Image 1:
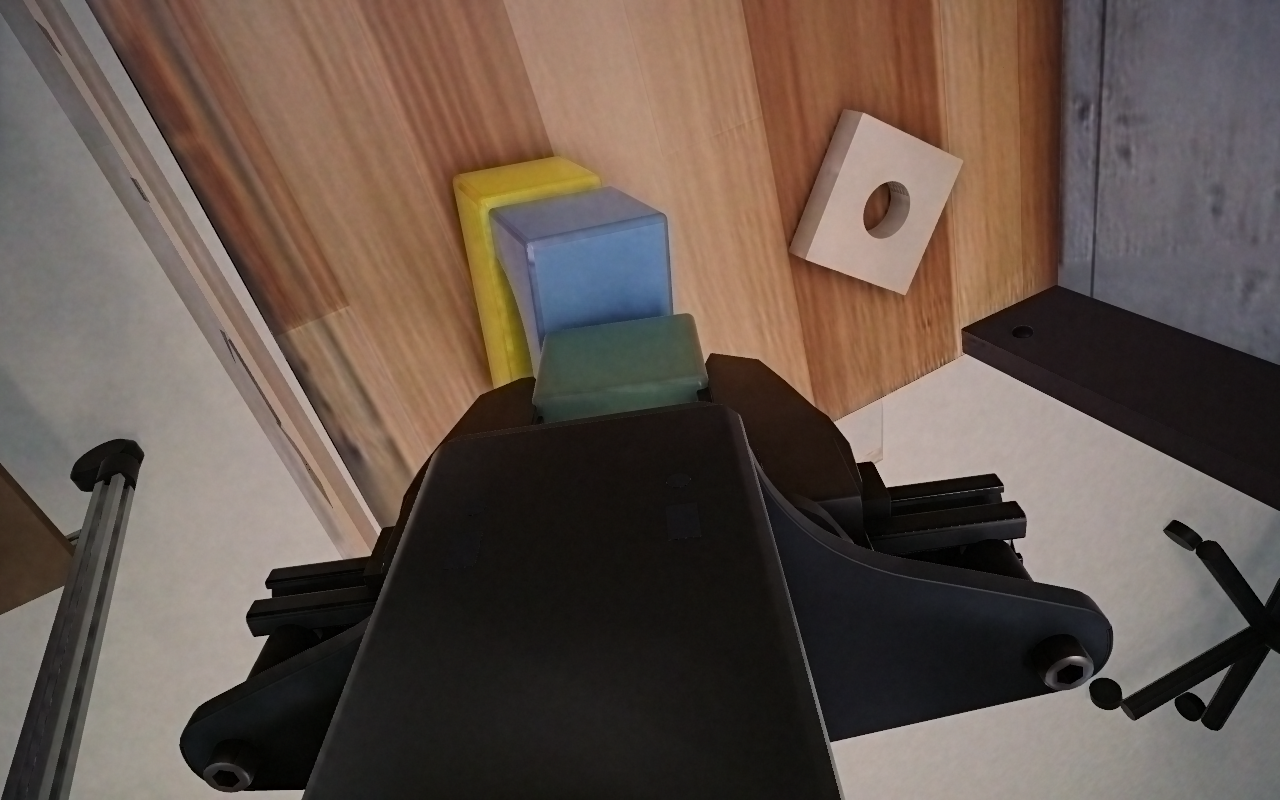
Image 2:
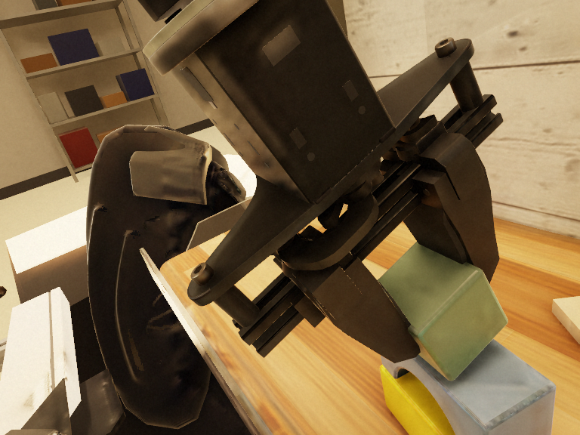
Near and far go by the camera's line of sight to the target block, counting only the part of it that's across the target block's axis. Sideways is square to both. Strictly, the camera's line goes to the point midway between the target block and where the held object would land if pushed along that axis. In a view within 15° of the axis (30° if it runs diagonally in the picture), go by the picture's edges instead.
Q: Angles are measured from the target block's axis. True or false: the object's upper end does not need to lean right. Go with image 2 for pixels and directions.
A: false

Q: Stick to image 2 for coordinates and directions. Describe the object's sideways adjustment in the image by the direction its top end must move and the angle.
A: Right, 17°

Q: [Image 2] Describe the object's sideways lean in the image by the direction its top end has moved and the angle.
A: Left, 17°

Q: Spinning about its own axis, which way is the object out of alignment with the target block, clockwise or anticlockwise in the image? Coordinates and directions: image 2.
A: It's out anticlockwise.

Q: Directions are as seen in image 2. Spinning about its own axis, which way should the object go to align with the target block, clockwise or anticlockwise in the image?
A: It should go clockwise.

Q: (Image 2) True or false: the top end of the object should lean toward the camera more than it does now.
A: False
